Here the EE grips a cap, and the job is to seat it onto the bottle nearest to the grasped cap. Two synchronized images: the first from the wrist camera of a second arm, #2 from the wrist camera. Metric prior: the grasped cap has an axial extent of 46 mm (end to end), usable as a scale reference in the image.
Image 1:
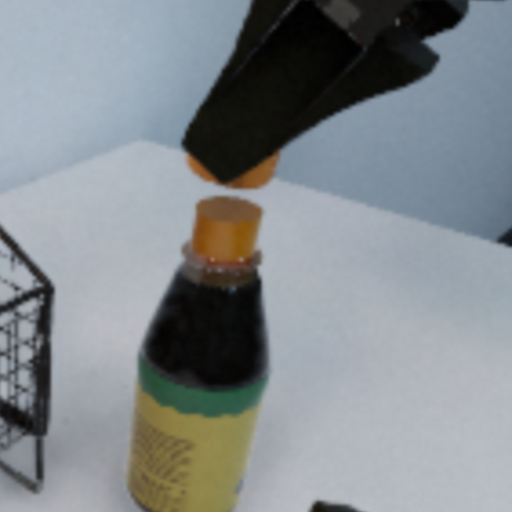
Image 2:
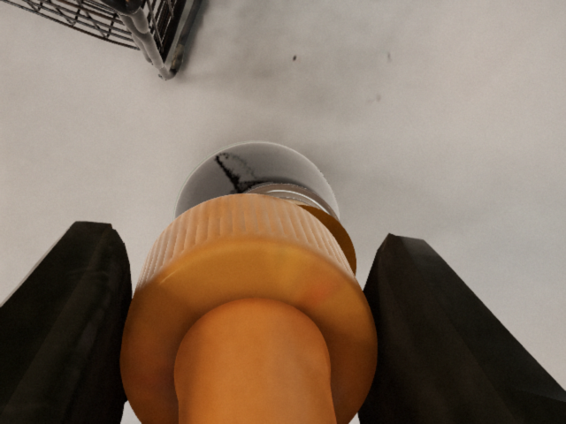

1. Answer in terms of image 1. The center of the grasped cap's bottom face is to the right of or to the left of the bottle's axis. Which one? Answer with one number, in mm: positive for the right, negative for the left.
-2.8
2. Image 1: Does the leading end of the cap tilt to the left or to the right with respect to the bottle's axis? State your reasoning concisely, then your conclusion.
Leading end at (228, 168)
10 mm back along its center line: (236, 142)
If it were straight, that would be at (232, 140)
The difference has a component of 4.2 px to the right
At about 2.94 px/mm, that's 4.2 / 2.94 = 1.4 mm
Its tail end leans asin(1.4 / 10) = 8° that way, so its leading end points to the left
=> Left
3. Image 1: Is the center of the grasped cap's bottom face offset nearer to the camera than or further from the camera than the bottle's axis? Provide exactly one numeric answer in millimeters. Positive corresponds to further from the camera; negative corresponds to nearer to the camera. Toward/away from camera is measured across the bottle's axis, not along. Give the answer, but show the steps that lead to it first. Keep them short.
Image 1: leading end at (228, 168), bottle at (229, 209)
Image 2: leading end at (246, 293), bottle at (294, 268)
Let g be the gap along the axis, d the offset away from image 1's camera, and s the offset to the right in image 1
s ≈ -2.8 mm
In image 1 it looks 14.4 mm out along the axis: 0.92 g + 0.39 d = 14.4
In image 2 it looks -8.1 mm across the axis (right is positive): 0.87 d - 0.5 s = -8.1
Solving: g = 20.3 mm, d = -10.9 mm
=> -10.9
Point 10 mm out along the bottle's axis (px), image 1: (233, 184)
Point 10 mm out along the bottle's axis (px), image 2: (305, 280)
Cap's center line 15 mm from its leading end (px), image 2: (250, 343)
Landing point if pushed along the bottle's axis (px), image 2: (237, 265)
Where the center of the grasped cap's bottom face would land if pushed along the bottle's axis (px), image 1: (219, 220)
